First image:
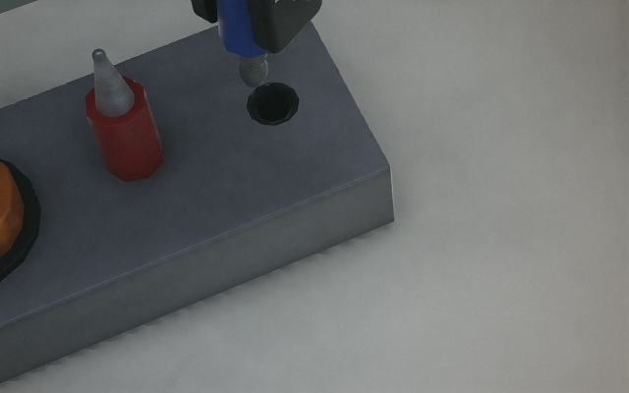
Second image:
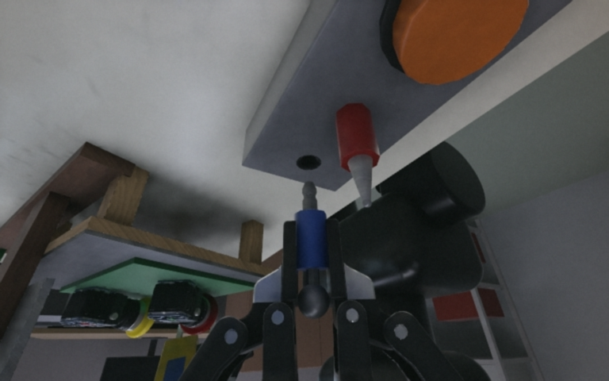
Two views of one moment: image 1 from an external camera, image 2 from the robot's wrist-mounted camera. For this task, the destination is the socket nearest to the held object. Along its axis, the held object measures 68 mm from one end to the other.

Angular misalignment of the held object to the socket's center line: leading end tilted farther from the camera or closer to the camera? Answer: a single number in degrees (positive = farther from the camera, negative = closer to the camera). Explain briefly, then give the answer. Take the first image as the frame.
Leading end at (253, 81)
10 mm back along its center line: (252, 56)
If it were straight, that would be at (249, 59)
The difference has a component of 2.8 px farther from the camera
At about 2.94 px/mm, that's 2.8 / 2.94 = 1.0 mm
Its tail end leans asin(1.0 / 10) = 6° that way, so its leading end points closer to the camera
So: -6
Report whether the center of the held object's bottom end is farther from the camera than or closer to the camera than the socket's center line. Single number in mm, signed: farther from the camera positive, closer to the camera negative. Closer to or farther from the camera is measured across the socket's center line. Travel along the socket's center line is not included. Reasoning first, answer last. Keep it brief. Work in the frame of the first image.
The first image: leading end at (253, 81), socket at (272, 103)
The second image: leading end at (309, 182), socket at (308, 162)
Let g be the gap along the axis, d the offset away from the first image's camera, and s the offset to the right in the first image
s ≈ -4.1 mm
In the first image it looks 7.0 mm out along the axis: 0.58 g + 0.81 d + 0.01 s = 7.0
In the second image it looks -0.3 mm across the axis (right is positive): 0.72 d - 0.69 s = -0.3
Solving: g = 18.2 mm, d = -4.3 mm
So: -4.3
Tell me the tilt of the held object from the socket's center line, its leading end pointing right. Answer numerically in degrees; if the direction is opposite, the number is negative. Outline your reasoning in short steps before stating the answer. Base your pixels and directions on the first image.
Leading end at (253, 81)
10 mm back along its center line: (252, 56)
If it were straight, that would be at (249, 59)
The difference has a component of 3.9 px right
At about 3.7 px/mm, that's 3.9 / 3.7 = 1.1 mm
Its tail end leans asin(1.1 / 10) = 6° that way, so its leading end points left
So: -6
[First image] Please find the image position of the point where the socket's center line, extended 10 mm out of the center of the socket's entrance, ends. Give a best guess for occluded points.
(268, 83)
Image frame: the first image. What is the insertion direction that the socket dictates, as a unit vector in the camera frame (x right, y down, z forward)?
[0.09, 0.52, 0.85]
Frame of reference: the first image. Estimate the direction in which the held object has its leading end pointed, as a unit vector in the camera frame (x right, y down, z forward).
[0.00, 0.62, 0.79]
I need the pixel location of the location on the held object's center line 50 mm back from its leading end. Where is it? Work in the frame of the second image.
(312, 278)
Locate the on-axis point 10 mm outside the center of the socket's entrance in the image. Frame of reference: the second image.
(309, 176)
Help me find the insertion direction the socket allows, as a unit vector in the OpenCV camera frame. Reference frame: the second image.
[-0.03, -0.86, 0.52]
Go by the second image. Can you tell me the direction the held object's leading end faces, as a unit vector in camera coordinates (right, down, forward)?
[-0.03, -0.92, 0.39]
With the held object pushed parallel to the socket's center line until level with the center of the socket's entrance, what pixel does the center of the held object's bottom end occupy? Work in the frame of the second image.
(307, 156)
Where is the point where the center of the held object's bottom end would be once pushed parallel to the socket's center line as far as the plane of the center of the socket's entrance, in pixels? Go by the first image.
(261, 118)
